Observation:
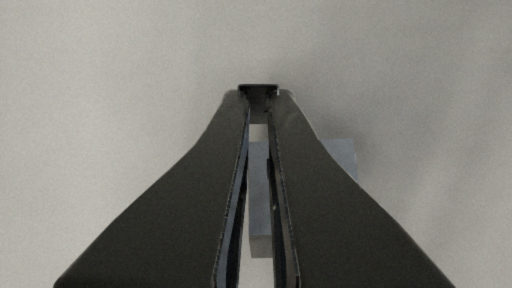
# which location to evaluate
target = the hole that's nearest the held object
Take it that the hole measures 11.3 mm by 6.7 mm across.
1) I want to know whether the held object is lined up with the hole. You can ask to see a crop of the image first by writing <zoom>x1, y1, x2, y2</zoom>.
<zoom>180, 30, 340, 190</zoom>
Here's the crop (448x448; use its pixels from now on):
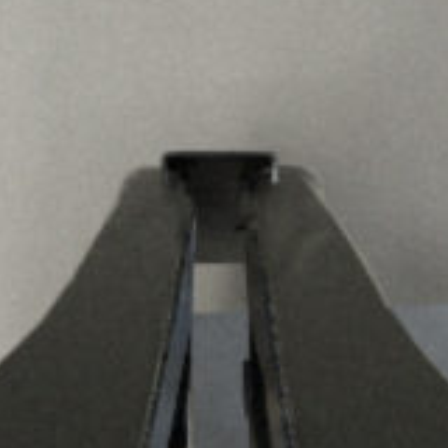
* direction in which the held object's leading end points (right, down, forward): [0.02, 0.38, 0.92]

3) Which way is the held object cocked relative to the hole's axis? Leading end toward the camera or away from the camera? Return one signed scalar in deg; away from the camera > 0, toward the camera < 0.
+8

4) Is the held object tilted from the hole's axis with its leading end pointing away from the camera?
yes
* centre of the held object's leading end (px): x=223, y=283
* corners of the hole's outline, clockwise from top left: x=240, y=359, x=349, y=356, x=353, y=413, x=242, y=417
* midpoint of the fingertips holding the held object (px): x=221, y=216
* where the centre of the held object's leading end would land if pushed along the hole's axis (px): x=229, y=384

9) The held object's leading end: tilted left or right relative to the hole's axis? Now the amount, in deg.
left, 1 degree

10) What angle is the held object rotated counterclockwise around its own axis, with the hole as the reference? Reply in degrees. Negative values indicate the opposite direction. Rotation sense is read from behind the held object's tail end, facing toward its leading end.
-2

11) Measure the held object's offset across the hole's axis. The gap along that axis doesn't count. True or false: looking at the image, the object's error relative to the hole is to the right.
False

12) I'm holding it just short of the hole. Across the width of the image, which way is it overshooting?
To the left.
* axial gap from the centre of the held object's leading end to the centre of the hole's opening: 20 mm
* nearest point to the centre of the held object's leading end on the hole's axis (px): x=298, y=285
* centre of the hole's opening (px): x=296, y=386
